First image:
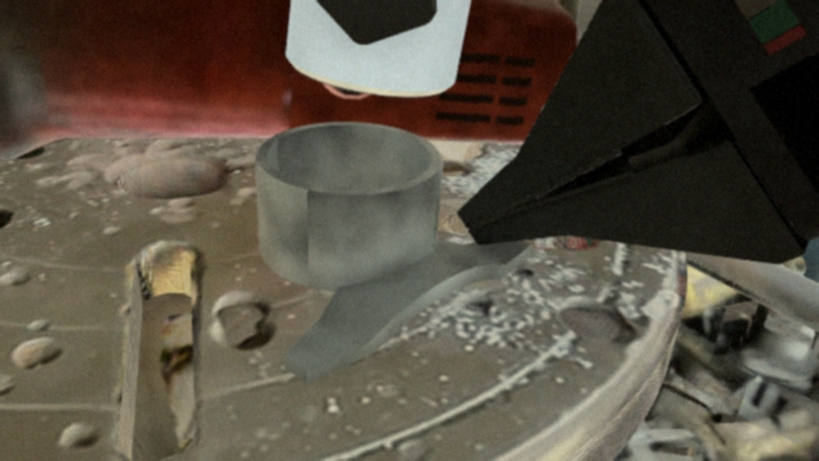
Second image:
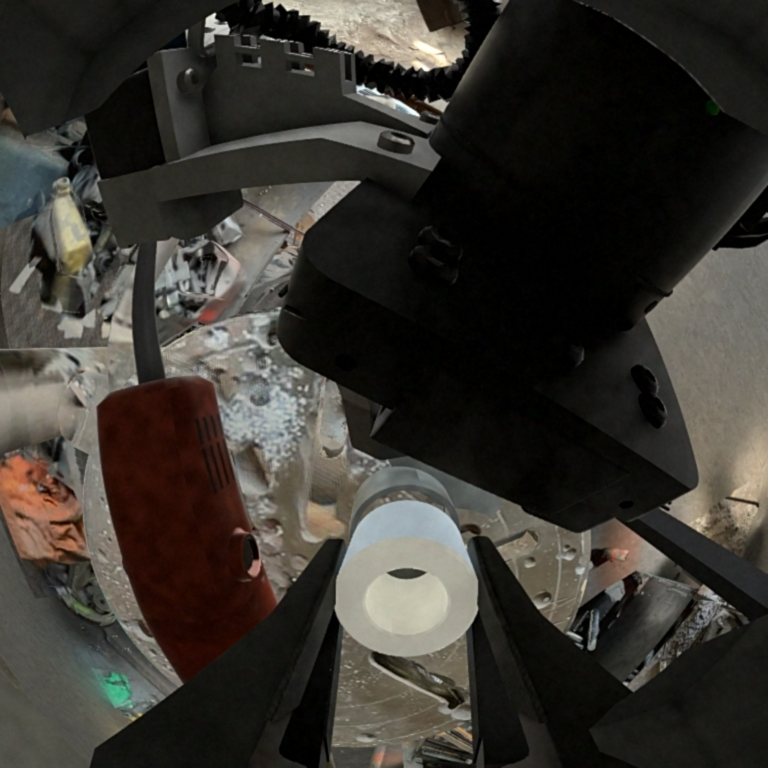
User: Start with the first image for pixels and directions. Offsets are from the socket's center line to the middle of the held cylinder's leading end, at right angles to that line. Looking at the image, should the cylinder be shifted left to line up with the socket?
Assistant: Yes
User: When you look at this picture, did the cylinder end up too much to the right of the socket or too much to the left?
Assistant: right
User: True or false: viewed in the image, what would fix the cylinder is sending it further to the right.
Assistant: False
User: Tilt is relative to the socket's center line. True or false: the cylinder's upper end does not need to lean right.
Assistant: true
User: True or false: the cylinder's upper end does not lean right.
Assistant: false
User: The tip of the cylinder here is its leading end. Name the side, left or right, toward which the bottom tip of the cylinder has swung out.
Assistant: left
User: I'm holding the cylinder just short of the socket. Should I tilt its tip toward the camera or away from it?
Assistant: Away from the camera.
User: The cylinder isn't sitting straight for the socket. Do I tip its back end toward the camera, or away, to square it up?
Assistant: Toward
